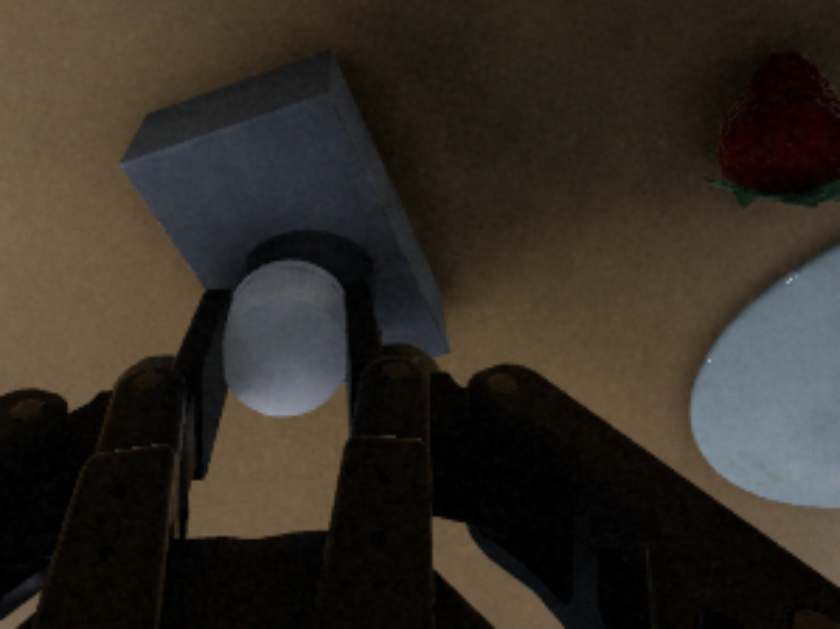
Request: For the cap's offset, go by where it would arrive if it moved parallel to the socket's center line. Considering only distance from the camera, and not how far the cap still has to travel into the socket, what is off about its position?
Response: It is too far from the camera
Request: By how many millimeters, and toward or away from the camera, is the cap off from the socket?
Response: 6 mm away from the camera.
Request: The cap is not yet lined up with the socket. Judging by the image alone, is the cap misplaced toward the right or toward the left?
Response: Toward the left
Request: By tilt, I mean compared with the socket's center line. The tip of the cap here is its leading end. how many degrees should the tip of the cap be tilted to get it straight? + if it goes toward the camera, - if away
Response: +20°
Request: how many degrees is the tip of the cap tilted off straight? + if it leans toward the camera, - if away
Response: -20°
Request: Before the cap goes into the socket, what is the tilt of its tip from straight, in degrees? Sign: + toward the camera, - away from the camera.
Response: -20°
